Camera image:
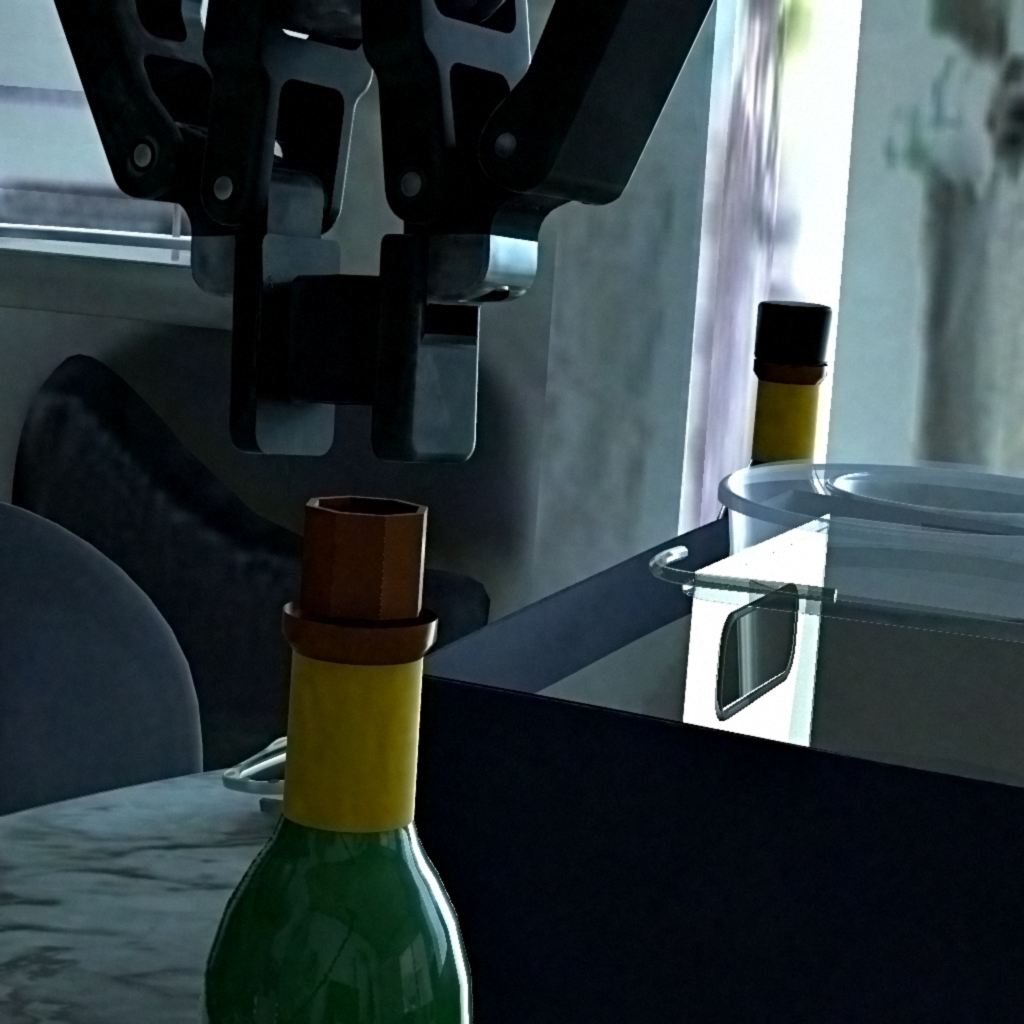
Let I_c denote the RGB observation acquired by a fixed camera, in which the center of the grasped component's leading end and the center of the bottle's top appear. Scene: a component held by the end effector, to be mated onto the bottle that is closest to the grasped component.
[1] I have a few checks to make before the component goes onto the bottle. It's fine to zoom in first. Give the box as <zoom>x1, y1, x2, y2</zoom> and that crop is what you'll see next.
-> <zoom>130, 140, 520, 530</zoom>
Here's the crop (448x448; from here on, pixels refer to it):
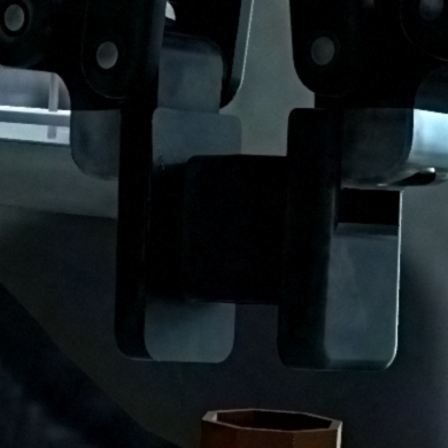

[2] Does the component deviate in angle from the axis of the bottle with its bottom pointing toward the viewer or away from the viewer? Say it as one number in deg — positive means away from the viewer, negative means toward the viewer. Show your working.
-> If it were straight, the component would be seen about 83° from end-on
It's seen about 91° from end-on
Its upper end leans 91 - 83 = 8° away from the viewer, so its bottom points toward the viewer
Answer: -8

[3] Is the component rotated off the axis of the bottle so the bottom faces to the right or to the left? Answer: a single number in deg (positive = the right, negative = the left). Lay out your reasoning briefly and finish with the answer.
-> Bottom at (266, 304)
20 mm back along its center line: (271, 169)
If it were straight, that would be at (274, 170)
The difference has a component of 2.6 px to the left
At about 6.75 px/mm, that's 2.6 / 6.75 = 0.4 mm
Its upper end leans asin(0.4 / 20) = 1° that way, so its bottom points to the right
Answer: 1

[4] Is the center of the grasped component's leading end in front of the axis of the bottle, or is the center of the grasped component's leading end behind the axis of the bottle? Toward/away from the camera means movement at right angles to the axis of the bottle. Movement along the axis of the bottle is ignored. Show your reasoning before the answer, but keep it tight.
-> Bottom at (266, 304), bottle at (272, 420)
Gap along the axis ≈ 17.8 mm
Pushed straight on, it lands at (259, 422)
Its miss has a component of 2.7 px toward the viewer
Scale that way ≈ 1.02 px/mm
Offset = 2.7 / 1.02 = 2.6 mm
Answer: in front
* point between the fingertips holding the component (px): (255, 363)
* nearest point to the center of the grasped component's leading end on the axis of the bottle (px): (279, 302)
